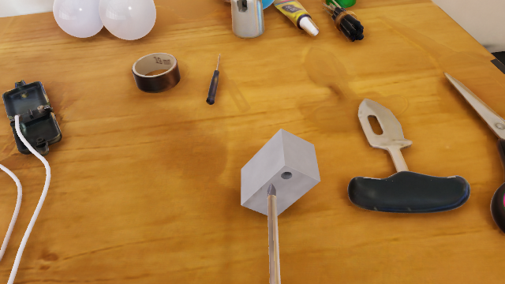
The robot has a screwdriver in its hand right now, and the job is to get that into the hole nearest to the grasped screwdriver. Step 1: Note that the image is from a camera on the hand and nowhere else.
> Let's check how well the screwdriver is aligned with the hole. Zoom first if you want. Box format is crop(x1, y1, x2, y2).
crop(210, 140, 310, 240)
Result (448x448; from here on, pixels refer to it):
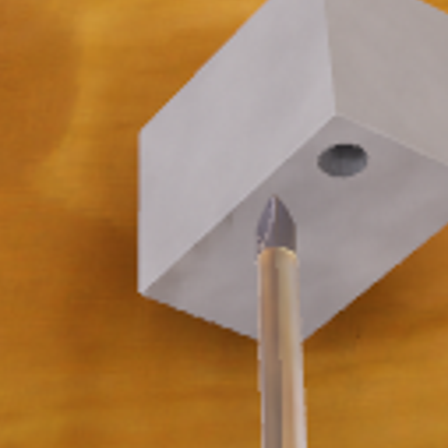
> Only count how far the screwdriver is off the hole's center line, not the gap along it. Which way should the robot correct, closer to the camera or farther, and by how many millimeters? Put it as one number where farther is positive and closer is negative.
+2 mm
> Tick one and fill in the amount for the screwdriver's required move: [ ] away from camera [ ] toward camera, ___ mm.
Away from camera, 2 mm
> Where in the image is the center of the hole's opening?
[343, 160]
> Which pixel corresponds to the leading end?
[274, 195]
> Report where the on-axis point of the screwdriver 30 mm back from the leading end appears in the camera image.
[282, 402]
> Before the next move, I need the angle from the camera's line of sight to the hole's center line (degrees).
49.7°
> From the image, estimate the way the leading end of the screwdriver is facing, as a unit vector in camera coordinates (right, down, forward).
[0.00, -0.71, 0.71]
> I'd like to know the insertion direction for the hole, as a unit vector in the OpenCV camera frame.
[-0.02, -0.70, 0.71]
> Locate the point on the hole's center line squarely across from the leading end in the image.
[347, 198]
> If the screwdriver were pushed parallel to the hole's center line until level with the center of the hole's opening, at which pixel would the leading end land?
[272, 158]
